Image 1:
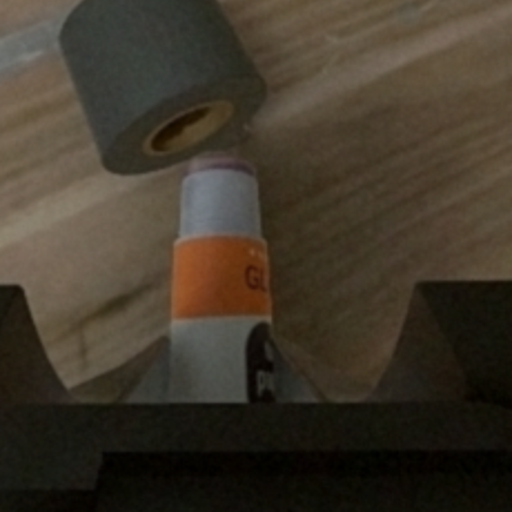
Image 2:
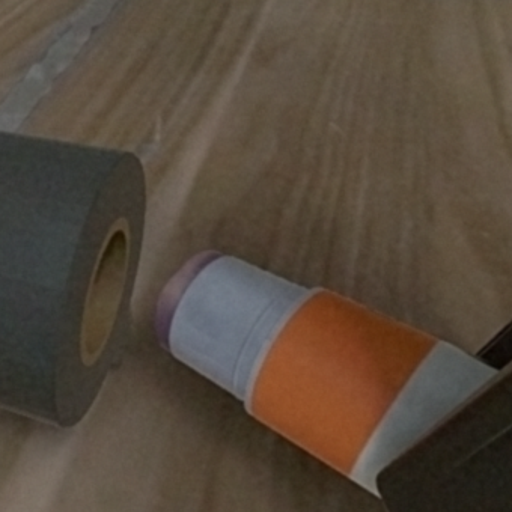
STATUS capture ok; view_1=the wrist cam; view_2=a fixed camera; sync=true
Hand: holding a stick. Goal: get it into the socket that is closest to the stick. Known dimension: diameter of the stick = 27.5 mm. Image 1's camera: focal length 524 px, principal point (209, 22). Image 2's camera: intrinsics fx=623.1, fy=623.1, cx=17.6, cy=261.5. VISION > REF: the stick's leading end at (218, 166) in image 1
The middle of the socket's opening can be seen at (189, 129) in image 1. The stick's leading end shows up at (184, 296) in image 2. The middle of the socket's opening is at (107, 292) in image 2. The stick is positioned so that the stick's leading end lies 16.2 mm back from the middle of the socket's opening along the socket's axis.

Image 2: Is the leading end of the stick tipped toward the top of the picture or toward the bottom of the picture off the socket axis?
Up

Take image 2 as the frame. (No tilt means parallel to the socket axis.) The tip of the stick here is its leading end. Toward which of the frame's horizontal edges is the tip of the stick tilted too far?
Toward the top edge

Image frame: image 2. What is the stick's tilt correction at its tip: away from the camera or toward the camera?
The tip needs 22.0° toward the camera.

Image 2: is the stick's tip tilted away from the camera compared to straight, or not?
yes

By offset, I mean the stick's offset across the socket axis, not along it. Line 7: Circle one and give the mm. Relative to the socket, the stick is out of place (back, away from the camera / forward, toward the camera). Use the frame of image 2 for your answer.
Back, away from the camera, 2 mm

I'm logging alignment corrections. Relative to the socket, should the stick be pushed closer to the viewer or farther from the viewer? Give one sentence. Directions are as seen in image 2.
It should be pushed closer to the viewer.

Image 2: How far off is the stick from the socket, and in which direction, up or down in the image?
3 mm up

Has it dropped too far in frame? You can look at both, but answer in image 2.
No
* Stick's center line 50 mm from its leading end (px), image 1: (221, 345)
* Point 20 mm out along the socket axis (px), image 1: (214, 182)
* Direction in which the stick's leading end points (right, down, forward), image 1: [0.00, -0.79, 0.61]
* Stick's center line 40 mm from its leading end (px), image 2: (372, 398)
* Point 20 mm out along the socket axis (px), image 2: (198, 314)
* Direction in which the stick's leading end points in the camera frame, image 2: [-0.63, -0.40, 0.66]
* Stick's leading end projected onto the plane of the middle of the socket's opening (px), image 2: (112, 279)
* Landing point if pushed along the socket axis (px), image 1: (198, 124)
